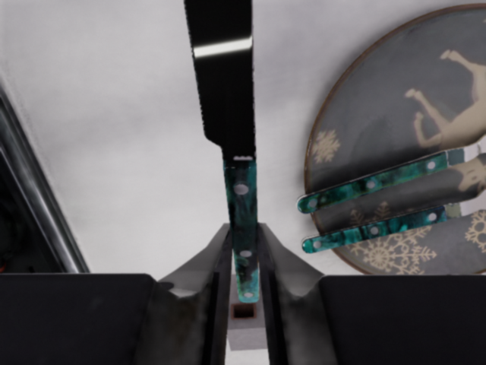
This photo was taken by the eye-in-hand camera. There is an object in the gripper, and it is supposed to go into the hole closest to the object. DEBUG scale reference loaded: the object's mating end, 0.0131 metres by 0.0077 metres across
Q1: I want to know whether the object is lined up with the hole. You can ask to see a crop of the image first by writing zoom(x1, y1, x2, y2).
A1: zoom(190, 230, 290, 330)
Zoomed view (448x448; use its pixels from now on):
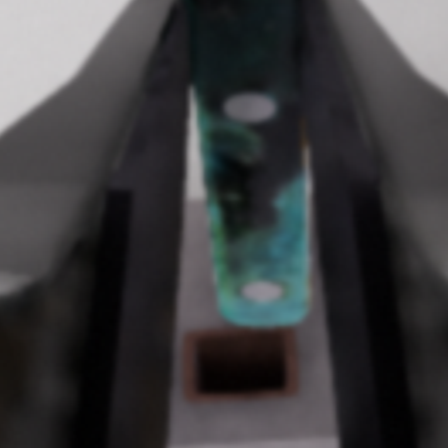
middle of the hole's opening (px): (240, 363)
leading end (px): (265, 304)
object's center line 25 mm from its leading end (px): (259, 222)
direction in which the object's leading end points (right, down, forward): [0.04, 0.71, 0.70]
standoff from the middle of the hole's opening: 24.0 mm
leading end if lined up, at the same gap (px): (232, 295)
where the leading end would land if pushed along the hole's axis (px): (270, 372)
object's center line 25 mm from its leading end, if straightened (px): (259, 220)

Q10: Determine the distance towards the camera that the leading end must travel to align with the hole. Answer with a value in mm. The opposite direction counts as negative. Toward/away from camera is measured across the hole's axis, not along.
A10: -1.9

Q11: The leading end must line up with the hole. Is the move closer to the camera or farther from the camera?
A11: farther

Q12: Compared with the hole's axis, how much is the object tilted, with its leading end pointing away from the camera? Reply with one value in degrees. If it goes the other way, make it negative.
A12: 0.5

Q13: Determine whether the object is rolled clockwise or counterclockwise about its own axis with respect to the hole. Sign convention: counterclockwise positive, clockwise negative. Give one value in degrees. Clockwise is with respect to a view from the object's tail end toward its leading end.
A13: -3.2

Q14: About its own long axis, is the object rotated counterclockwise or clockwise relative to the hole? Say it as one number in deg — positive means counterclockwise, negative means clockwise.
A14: -3.2
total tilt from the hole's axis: 0.5°
